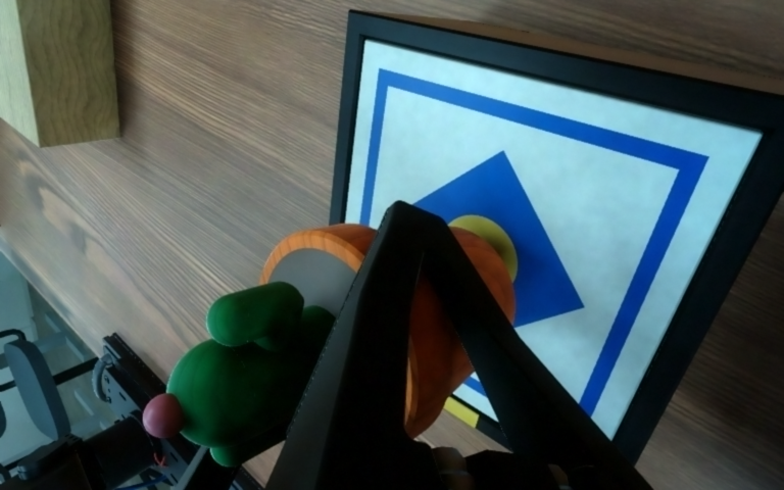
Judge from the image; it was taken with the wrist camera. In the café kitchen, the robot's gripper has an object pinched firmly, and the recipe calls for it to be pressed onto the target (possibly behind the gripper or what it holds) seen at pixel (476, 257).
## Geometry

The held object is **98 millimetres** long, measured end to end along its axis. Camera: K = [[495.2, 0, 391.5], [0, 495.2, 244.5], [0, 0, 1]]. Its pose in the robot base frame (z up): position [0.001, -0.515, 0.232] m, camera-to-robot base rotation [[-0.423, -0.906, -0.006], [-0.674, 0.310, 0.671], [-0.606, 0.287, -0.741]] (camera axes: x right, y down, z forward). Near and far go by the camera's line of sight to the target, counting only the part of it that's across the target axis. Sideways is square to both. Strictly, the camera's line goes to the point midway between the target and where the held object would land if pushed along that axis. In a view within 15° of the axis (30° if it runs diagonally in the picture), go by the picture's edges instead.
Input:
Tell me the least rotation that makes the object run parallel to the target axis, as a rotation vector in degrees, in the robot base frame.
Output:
[1, -7, 0]

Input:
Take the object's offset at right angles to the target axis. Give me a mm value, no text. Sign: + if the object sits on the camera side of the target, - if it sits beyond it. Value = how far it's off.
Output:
-4.7

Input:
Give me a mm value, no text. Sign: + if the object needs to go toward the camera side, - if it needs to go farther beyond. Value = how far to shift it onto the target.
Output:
4.7

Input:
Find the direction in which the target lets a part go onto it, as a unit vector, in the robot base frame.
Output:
[0.00, 0.00, -1.00]

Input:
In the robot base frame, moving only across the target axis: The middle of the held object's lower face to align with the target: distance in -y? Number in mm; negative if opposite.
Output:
3.5

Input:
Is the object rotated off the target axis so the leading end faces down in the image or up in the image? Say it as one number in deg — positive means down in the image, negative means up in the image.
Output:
7

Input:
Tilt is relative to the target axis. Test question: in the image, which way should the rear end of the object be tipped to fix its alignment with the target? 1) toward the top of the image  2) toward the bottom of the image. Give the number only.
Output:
2

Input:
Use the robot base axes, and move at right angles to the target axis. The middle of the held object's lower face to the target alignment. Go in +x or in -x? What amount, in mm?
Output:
+x, 6.6 mm
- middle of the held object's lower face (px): (455,292)
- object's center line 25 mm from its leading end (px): (405,314)
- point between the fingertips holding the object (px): (352,272)
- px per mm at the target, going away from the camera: 2.4
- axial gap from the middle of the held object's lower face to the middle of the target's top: 14.4 mm
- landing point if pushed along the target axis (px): (476,278)
